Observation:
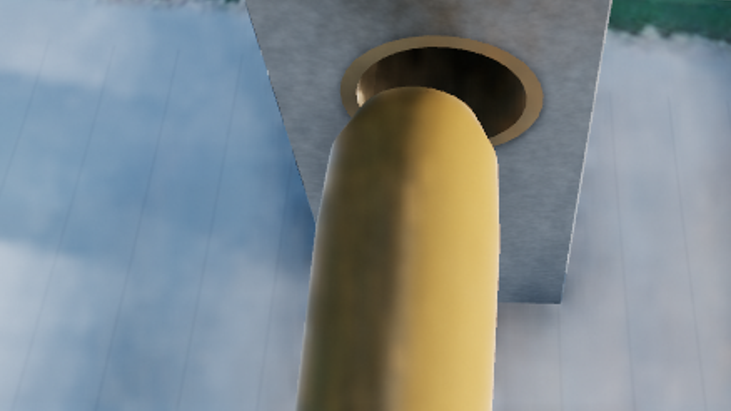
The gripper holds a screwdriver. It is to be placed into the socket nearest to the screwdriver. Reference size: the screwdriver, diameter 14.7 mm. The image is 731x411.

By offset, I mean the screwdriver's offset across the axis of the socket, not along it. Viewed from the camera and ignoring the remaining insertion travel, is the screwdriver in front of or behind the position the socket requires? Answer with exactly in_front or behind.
in_front

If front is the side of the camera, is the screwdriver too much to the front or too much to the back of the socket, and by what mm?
Too much to the front, 1 mm.

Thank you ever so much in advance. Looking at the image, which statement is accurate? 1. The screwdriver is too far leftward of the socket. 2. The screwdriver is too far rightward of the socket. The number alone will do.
1

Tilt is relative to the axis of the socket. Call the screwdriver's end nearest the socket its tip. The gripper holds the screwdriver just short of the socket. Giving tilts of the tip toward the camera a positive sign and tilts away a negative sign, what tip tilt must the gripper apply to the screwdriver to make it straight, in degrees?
+8°

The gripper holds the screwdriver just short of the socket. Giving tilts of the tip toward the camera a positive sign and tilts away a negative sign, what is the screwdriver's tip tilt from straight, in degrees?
-8°

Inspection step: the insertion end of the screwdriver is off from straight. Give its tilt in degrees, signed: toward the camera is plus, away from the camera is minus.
-8°
